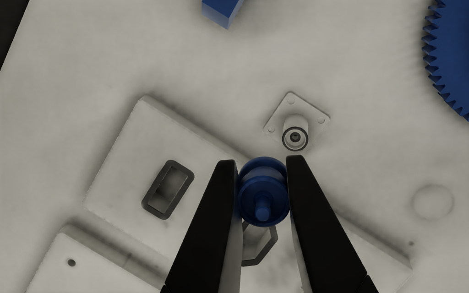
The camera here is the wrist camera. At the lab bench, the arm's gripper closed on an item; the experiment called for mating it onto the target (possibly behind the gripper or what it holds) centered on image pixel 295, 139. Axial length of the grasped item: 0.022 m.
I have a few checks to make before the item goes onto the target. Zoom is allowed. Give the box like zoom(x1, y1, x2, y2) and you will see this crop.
zoom(210, 110, 350, 250)
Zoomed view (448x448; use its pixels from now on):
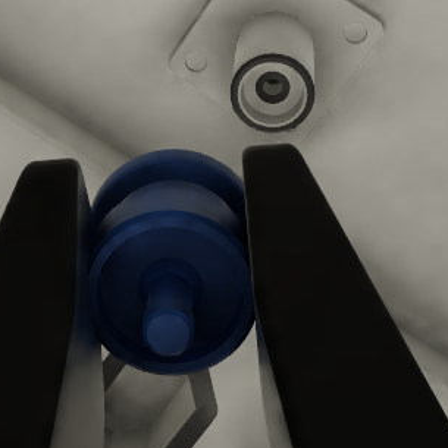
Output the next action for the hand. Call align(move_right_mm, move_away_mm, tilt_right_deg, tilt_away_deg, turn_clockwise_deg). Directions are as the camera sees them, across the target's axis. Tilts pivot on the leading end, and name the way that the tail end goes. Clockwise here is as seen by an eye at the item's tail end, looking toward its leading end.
align(7.3, -2.7, -3, 5, 0)
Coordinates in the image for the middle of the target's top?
(272, 95)
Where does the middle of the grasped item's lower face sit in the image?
(174, 228)
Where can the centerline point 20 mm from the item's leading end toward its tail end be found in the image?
(169, 322)
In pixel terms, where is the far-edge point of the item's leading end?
(165, 308)
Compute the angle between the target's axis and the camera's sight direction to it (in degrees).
19°
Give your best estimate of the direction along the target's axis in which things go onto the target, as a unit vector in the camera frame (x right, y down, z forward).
[0.14, -0.35, 0.93]
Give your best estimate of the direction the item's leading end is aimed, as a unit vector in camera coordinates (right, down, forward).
[0.07, -0.26, 0.96]
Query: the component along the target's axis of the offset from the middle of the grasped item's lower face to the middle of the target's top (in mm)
28.7 mm
